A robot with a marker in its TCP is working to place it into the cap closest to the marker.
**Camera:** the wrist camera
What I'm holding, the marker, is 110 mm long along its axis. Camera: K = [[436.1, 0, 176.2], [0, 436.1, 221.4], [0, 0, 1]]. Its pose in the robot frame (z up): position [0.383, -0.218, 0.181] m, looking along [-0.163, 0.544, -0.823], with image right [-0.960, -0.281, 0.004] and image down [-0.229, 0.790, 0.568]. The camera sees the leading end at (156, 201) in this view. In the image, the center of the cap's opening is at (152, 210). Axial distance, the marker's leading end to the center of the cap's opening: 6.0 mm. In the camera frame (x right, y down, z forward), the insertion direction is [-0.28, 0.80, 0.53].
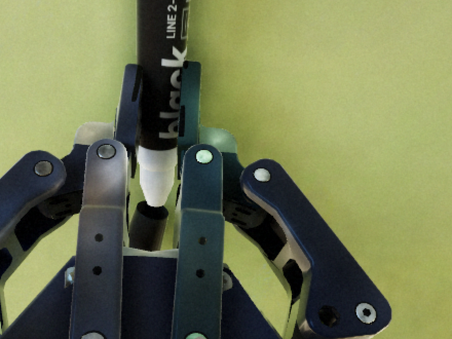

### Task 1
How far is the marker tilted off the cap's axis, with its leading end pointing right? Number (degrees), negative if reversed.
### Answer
13
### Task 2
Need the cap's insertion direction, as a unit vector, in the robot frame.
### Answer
[0.00, 1.00, 0.02]
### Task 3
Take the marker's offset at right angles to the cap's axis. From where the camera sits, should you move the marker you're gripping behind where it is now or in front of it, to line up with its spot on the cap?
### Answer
Behind
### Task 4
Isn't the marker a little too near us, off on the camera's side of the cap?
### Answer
Yes
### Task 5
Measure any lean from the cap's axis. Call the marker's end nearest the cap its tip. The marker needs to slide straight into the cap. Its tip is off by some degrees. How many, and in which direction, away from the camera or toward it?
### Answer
3 degrees, away from the camera.
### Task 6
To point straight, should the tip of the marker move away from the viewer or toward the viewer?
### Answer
toward
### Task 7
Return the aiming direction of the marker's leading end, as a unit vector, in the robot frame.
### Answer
[-0.22, 0.97, 0.00]
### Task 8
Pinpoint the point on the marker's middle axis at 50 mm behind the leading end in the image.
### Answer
(160, 87)
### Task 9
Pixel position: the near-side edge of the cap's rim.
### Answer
(149, 218)
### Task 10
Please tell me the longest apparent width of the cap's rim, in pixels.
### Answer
33 px
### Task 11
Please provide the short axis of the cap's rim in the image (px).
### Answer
17 px
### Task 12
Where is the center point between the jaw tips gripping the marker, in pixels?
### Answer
(160, 81)
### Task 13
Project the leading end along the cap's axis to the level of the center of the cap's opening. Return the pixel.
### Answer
(152, 213)
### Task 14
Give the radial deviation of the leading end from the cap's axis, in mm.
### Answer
2.1 mm
